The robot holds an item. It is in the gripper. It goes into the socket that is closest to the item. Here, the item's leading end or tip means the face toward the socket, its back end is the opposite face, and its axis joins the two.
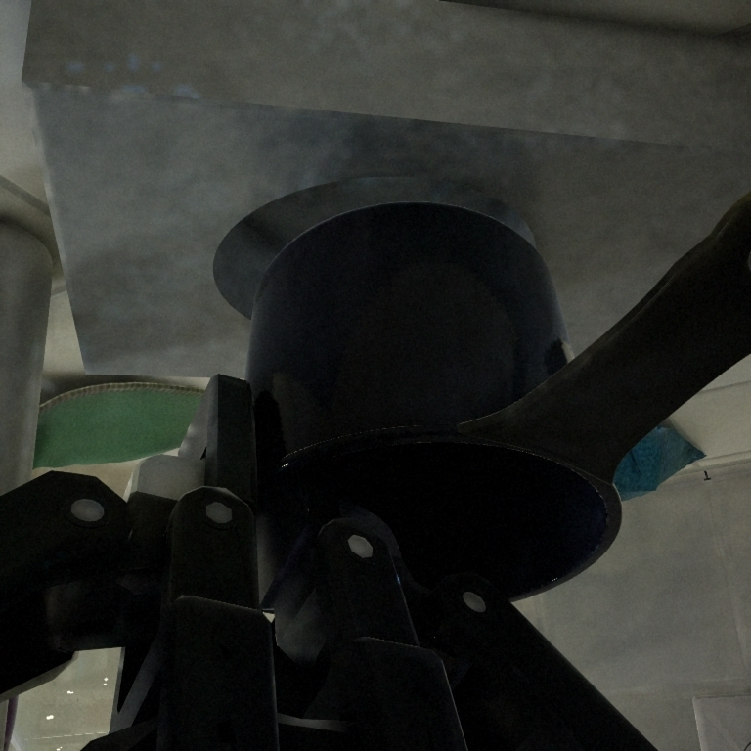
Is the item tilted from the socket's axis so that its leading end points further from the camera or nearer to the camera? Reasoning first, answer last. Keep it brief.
If it were straight, the item would be seen about 62° from end-on
It's seen about 48° from end-on
Its back end leans 62 - 48 = 14° nearer to the camera, so its leading end points further from the camera
Answer: Further
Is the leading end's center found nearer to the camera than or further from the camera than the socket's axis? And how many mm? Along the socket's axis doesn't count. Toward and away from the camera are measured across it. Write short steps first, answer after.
Leading end at x=403, y=307, socket at x=375, y=274
Gap along the axis ≈ 11.0 mm
Pushed straight in, it lands at x=400, y=267
Its miss has a component of 5.2 px nearer to the camera
Scale that way ≈ 2.08 px/mm
Offset = 5.2 / 2.08 = 2.5 mm
Answer: 2.5 mm nearer
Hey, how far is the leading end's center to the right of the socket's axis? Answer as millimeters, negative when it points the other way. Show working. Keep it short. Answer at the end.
Leading end at x=403, y=307, socket at x=375, y=274
Gap along the axis ≈ 11.0 mm
Pushed straight in, it lands at x=400, y=267
Its miss has a component of 25.6 px to the right
Scale that way ≈ 4.12 px/mm
Offset = 25.6 / 4.12 = 6.2 mm
Answer: 6.2
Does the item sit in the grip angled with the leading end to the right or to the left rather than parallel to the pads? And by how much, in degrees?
3 degrees left
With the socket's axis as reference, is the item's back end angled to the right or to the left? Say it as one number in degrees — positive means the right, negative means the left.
-1
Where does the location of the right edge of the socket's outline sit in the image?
x=535, y=261
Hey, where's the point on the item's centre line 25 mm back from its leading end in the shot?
x=409, y=392
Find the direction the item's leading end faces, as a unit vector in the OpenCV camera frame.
[-0.03, -0.80, 0.60]
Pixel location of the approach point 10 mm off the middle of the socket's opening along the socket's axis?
x=377, y=310
